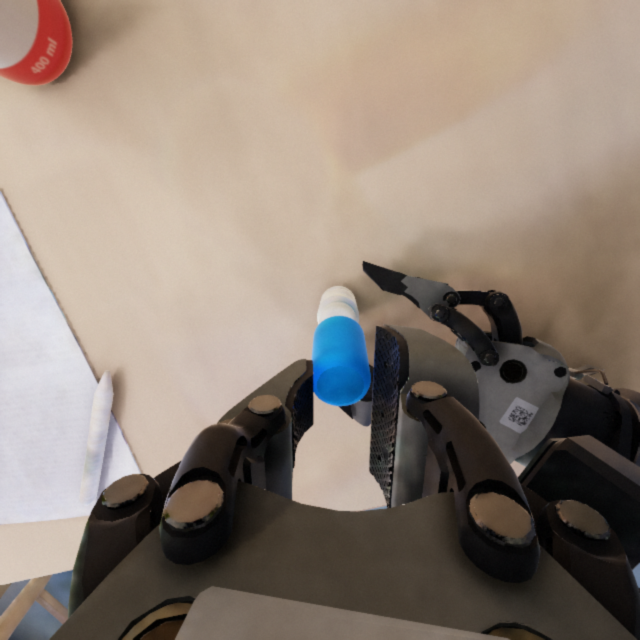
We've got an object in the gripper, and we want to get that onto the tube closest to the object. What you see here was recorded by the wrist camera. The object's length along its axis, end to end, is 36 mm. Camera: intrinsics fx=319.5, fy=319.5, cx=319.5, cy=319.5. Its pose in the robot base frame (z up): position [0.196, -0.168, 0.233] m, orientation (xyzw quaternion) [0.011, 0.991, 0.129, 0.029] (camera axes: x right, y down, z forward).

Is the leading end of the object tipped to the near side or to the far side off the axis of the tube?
near side
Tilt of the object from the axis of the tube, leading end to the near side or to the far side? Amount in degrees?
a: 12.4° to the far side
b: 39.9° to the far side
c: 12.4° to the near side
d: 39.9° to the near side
c
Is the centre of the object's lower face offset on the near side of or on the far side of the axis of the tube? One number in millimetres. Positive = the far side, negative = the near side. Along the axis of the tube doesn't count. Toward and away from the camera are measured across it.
-0.6
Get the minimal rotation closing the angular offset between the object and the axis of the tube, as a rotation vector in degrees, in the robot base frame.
[12, 1, 0]
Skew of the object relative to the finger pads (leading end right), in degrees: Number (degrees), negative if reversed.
-1.4
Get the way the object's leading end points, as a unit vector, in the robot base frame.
[0.01, -0.21, -0.98]
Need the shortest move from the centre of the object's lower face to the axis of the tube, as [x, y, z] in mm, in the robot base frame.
[0.3, 0.6, 0.0]
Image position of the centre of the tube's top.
(338,325)
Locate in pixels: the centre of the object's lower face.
(338,338)
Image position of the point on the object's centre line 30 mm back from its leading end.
(340,376)
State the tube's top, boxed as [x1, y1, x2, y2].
[318, 306, 357, 343]
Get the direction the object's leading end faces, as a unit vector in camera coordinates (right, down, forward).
[0.04, -0.46, 0.89]
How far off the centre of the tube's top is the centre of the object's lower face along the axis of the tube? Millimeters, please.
25.4 mm
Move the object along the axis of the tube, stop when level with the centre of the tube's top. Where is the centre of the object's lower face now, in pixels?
(338,324)
